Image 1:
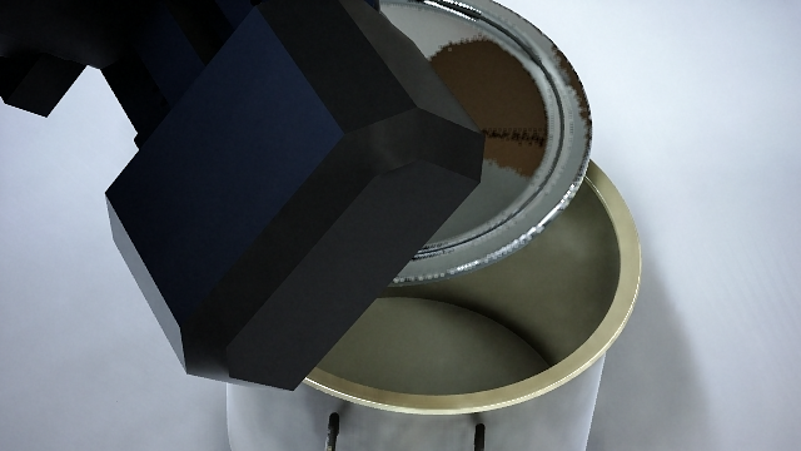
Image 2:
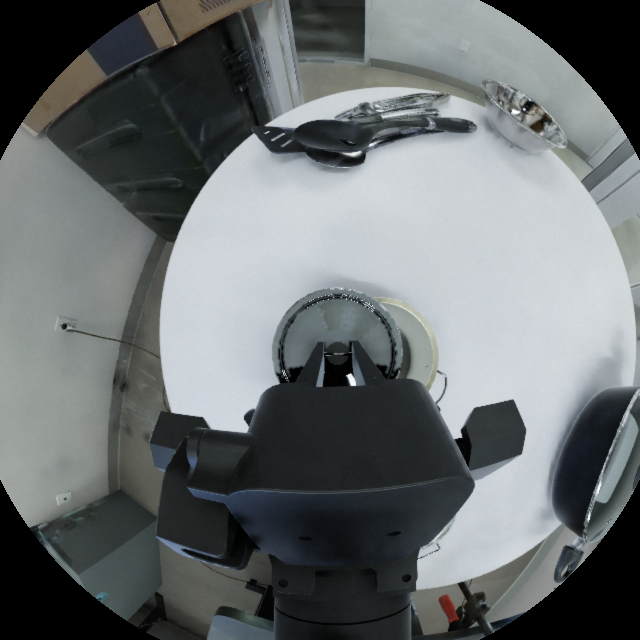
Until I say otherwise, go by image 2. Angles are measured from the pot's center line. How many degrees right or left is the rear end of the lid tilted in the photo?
2° right.

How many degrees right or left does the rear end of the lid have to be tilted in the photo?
2° left.

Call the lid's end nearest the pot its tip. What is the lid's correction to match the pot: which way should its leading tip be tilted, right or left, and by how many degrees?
Right, 2 degrees

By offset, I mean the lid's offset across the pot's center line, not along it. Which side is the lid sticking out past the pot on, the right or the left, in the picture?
left

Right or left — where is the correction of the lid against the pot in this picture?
Right

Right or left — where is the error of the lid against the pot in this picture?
Left

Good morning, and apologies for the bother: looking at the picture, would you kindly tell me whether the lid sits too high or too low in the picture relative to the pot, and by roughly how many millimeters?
Too high, by 4.5 mm

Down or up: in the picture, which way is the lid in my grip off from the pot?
up

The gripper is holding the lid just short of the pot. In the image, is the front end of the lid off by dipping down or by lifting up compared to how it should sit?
up

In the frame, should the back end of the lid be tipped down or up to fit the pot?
up
